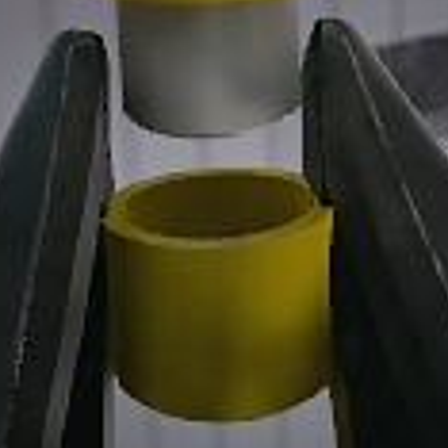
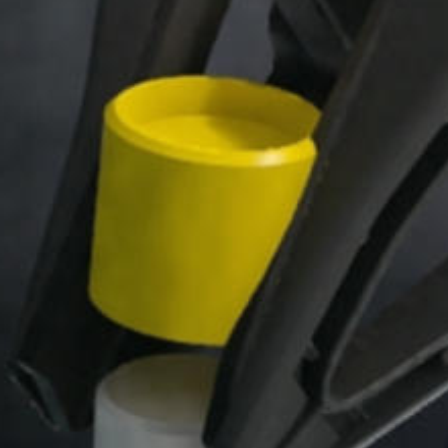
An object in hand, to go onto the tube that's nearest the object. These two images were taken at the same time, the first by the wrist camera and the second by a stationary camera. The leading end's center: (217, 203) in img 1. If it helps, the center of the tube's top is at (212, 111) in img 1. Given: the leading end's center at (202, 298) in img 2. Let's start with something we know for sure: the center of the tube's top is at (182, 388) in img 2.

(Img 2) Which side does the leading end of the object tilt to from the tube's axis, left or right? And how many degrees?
3 deg left
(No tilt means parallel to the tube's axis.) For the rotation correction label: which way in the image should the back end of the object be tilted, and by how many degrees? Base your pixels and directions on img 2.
Left, 3°
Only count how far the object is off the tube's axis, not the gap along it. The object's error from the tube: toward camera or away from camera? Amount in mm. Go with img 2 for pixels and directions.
Away from camera, 2.3 mm.
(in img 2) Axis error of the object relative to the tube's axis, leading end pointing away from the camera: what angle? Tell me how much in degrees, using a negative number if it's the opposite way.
-3
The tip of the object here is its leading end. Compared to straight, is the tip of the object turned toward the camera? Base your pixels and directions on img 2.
Yes
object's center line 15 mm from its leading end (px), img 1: (224, 317)
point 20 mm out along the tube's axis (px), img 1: (220, 264)
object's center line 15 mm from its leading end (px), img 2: (214, 176)
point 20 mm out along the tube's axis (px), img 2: (187, 228)
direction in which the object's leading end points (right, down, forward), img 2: [-0.10, 0.93, 0.36]
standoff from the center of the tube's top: 10.2 mm
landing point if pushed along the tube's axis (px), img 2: (199, 379)
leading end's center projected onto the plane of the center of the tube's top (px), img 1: (213, 120)
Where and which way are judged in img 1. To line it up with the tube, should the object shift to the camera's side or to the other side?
the other side
